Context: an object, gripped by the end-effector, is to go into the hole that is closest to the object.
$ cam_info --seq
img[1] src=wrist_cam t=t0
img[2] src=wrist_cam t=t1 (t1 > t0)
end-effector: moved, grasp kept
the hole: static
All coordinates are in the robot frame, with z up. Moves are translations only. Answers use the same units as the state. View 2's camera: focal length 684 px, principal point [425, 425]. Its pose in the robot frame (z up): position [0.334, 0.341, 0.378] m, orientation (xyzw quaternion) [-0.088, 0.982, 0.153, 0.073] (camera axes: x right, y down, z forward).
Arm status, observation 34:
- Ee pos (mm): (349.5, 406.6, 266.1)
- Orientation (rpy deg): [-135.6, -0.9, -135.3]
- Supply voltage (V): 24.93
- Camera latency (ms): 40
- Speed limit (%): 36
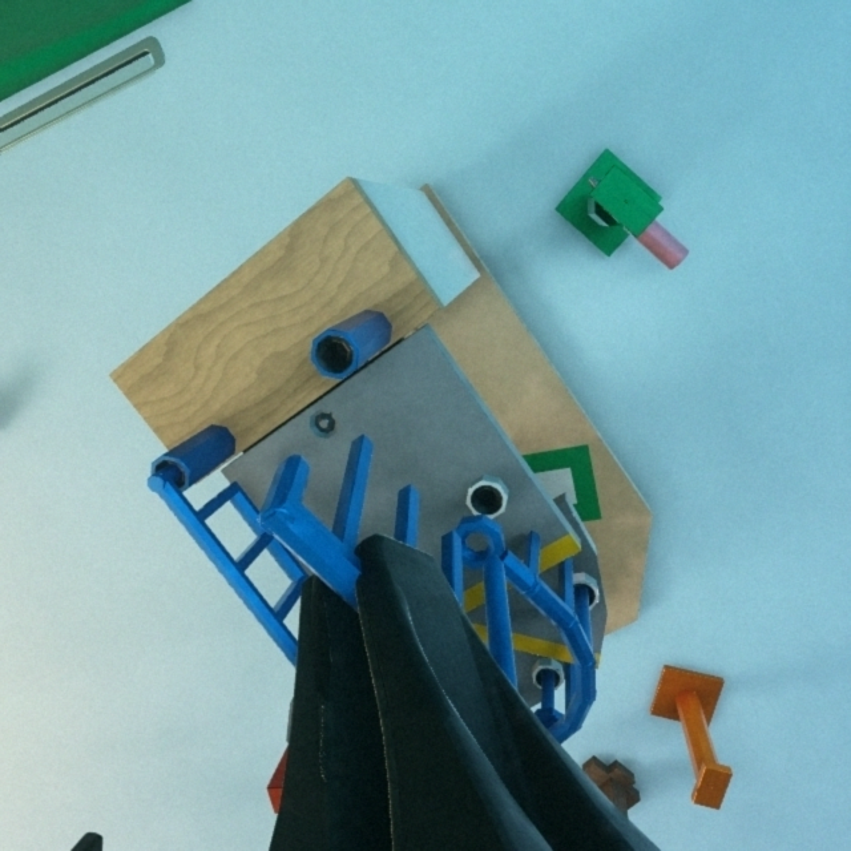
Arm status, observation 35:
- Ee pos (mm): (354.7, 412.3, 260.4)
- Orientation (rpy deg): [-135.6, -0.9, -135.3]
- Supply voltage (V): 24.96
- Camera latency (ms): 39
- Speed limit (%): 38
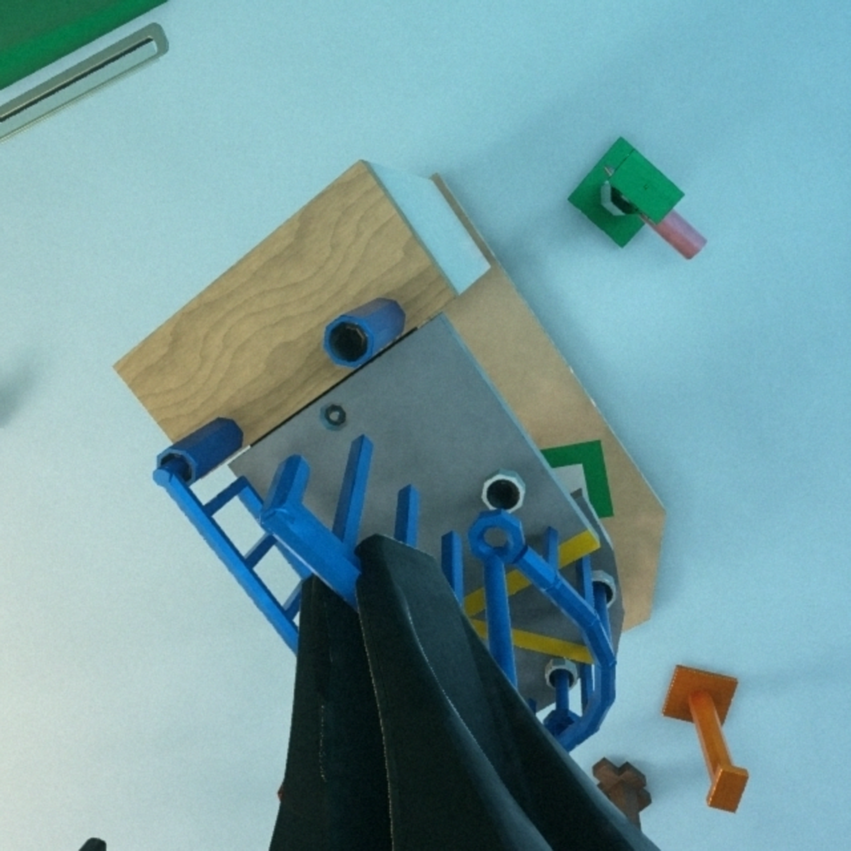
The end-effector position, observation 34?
(349.5, 406.6, 266.1)
